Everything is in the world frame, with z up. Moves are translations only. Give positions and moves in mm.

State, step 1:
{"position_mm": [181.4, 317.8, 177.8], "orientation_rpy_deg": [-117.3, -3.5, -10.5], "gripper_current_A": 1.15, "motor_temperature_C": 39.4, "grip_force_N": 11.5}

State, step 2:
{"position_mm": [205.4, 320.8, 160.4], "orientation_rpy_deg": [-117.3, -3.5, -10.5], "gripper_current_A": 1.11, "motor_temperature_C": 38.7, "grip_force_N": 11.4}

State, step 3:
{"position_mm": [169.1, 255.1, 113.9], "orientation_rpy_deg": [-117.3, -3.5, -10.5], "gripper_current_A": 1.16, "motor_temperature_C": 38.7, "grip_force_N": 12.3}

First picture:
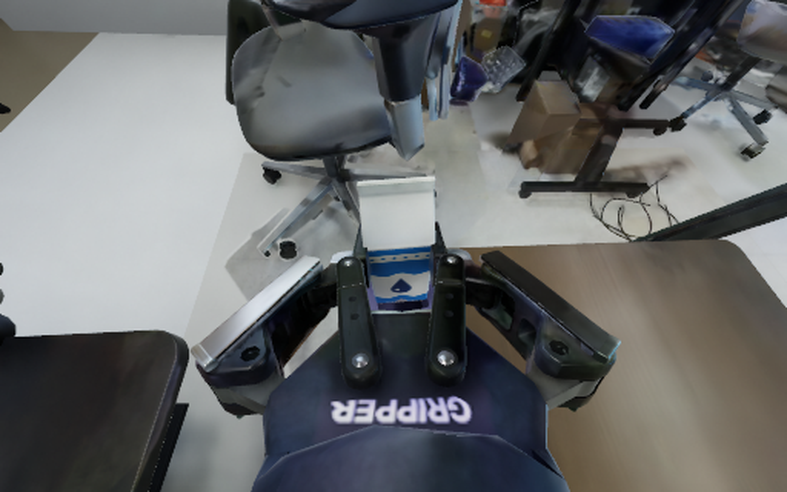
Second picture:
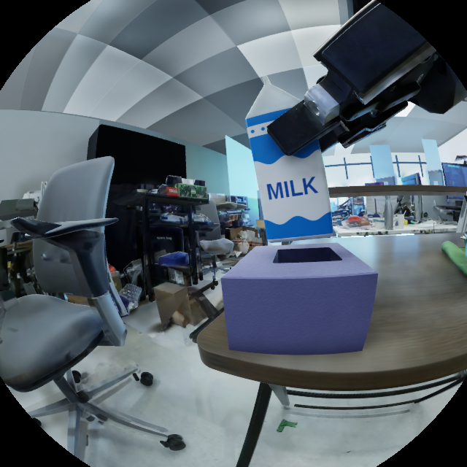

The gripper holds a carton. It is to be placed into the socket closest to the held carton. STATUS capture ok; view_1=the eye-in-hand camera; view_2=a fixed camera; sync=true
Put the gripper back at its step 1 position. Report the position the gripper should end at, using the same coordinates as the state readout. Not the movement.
[181.4, 317.8, 177.8]
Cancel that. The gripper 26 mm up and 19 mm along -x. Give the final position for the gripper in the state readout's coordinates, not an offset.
[150.1, 255.1, 139.9]
